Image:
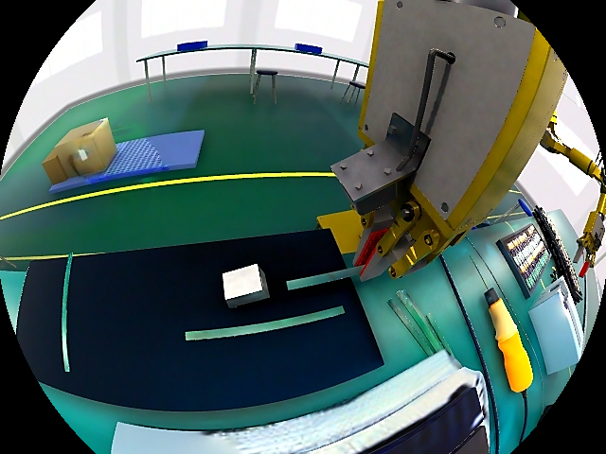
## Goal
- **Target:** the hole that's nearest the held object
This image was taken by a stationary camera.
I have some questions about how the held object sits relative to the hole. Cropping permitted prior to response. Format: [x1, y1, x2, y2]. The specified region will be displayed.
[230, 250, 330, 350]
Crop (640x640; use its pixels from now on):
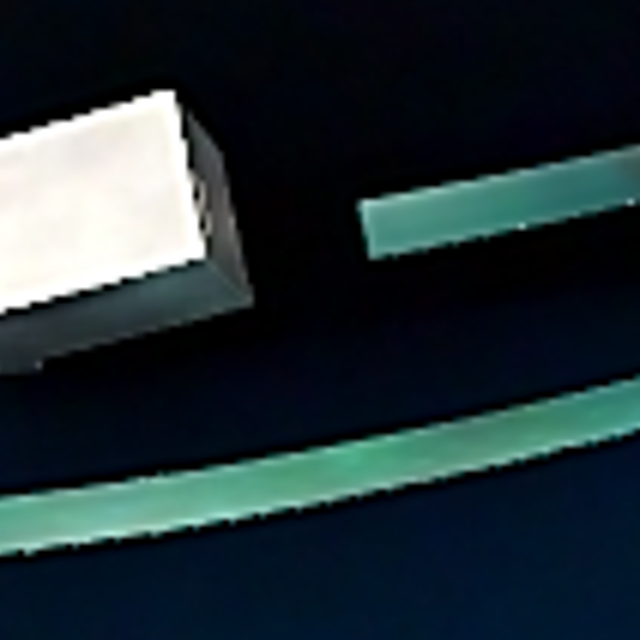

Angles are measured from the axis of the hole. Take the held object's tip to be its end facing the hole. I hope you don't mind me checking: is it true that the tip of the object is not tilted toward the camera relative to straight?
No
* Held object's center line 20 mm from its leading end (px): [502, 203]

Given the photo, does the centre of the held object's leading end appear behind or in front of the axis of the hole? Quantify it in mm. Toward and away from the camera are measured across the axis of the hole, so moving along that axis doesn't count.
Can't tell exactly from this view: probably between 7.0 mm in front and 8.0 mm behind. I'd look again from closer, or from another side.
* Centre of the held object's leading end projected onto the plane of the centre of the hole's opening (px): [231, 268]
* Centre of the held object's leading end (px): [363, 230]

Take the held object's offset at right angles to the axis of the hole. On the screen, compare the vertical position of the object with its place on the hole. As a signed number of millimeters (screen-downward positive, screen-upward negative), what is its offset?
+9.3 mm

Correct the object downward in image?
No
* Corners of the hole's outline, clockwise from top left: [194, 171], [200, 178], [212, 238], [206, 231]
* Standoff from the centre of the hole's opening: 18.8 mm

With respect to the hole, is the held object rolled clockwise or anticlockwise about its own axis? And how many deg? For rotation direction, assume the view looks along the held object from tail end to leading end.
Unclear from this view: somewhere between 21° clockwise and 27° anticlockwise. A closer look or another angle would help.

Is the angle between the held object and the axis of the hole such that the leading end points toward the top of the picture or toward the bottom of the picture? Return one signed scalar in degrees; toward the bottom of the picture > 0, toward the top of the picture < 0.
-6

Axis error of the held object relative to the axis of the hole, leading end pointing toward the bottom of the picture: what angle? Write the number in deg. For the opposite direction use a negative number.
-6
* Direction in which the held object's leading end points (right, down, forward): [-0.93, 0.10, -0.35]
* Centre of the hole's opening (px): [203, 204]
